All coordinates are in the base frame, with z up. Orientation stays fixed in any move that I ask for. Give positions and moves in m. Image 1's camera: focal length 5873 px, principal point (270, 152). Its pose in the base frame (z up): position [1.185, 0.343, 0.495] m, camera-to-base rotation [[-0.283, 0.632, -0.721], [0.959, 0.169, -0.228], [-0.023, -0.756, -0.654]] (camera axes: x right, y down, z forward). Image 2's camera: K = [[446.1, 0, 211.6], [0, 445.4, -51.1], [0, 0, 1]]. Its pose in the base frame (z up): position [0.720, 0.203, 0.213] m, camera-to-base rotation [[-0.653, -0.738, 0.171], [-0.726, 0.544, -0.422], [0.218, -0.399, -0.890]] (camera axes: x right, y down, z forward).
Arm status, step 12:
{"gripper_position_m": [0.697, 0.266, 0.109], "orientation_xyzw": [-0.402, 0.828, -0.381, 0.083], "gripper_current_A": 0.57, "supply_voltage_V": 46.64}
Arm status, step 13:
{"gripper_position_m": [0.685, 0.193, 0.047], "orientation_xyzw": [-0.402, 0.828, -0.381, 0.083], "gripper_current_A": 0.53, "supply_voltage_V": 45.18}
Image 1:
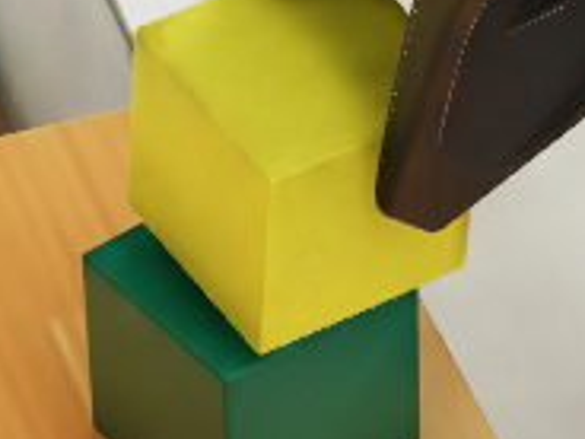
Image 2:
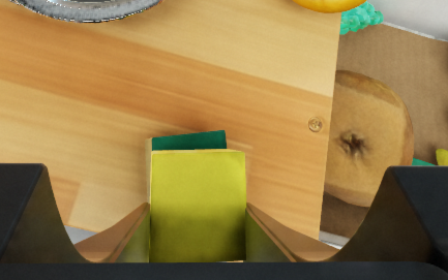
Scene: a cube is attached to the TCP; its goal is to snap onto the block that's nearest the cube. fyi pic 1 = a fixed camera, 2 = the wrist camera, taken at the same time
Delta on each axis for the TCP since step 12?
[-0.012, -0.073, -0.062]

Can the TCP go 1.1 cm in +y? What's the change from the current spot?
[0.000, 0.011, 0.000]
